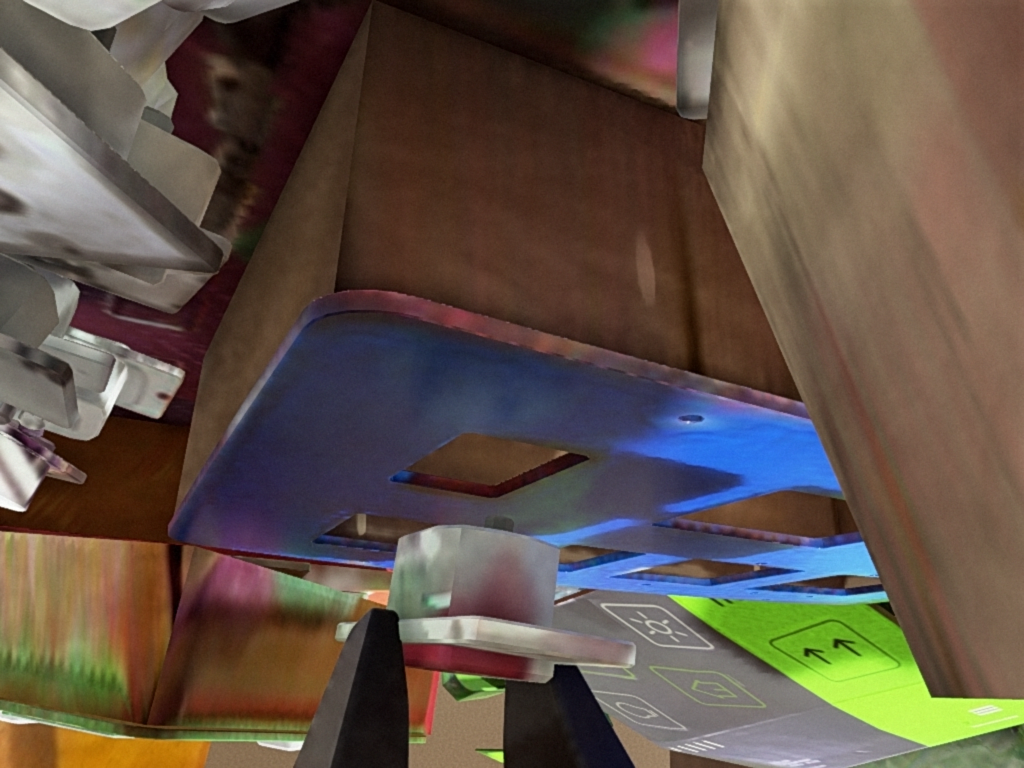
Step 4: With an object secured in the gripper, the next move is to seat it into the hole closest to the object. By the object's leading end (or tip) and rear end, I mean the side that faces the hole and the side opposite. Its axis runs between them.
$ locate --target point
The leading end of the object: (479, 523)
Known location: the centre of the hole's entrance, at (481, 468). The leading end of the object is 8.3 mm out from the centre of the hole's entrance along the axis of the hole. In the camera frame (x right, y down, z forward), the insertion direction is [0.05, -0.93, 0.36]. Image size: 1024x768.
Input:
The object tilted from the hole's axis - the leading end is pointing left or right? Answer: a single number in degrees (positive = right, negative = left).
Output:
4

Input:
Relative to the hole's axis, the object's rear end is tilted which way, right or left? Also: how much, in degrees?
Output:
4° left

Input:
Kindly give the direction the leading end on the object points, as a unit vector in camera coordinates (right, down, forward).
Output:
[0.12, -0.93, 0.36]

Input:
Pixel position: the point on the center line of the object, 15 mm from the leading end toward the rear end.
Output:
(465, 624)

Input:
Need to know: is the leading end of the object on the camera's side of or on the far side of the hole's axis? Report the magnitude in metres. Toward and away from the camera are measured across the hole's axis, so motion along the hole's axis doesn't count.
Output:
0.002 m to the far side

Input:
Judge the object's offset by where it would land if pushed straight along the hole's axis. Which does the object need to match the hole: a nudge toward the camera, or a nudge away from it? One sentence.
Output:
It needs a nudge toward the camera.

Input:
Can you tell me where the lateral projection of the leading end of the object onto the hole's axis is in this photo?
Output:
(478, 521)

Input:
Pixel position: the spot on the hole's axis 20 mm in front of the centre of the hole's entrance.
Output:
(473, 600)

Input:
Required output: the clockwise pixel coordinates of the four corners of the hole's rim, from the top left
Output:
(386, 479), (465, 431), (593, 456), (494, 496)

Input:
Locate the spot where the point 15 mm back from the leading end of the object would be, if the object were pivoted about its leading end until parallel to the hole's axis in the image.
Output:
(473, 625)

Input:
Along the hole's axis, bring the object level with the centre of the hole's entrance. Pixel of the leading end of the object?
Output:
(482, 471)

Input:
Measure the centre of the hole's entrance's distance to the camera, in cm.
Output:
12.7 cm
